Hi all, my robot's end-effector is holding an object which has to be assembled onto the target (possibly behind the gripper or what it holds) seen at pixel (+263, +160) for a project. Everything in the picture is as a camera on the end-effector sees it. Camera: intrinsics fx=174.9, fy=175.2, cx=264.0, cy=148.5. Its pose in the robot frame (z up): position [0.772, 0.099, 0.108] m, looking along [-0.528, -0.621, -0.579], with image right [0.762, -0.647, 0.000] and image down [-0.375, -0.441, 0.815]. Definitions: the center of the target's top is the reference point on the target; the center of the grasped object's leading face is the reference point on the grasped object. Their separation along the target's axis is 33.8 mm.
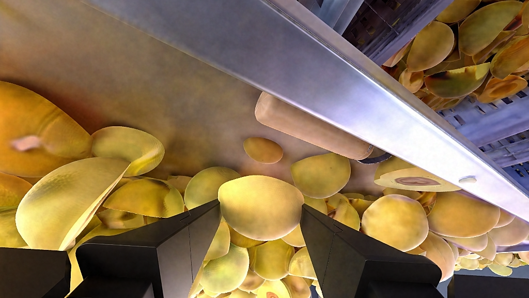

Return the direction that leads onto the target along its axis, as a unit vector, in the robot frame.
[0.00, 0.00, -1.00]
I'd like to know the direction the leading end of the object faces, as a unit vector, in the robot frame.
[-0.08, -0.12, -0.99]
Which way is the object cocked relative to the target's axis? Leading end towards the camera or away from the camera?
away
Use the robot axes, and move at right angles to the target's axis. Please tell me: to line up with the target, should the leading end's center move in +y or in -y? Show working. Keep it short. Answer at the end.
Move right ≈ 0.9 mm, along [0.76, -0.66, 0.00]
Move away from the camera ≈ -3.2 mm, along [-0.66, -0.76, 0.00]
y: 0.9 × -0.66 + -3.2 × -0.76 = 1.8 mm
Answer: +y
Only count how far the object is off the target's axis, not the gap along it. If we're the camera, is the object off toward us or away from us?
away from us
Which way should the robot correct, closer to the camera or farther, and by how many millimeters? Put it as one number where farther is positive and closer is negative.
-3.2 mm
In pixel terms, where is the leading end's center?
(262, 198)
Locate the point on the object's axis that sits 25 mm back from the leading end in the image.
(261, 232)
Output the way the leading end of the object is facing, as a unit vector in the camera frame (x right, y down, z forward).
[0.01, -0.72, 0.69]
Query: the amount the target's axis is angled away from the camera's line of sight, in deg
58°
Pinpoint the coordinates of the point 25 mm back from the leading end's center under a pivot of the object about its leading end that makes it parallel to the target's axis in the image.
(261, 233)
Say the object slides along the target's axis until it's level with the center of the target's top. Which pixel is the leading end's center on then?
(262, 162)
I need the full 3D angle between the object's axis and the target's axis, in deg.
8°
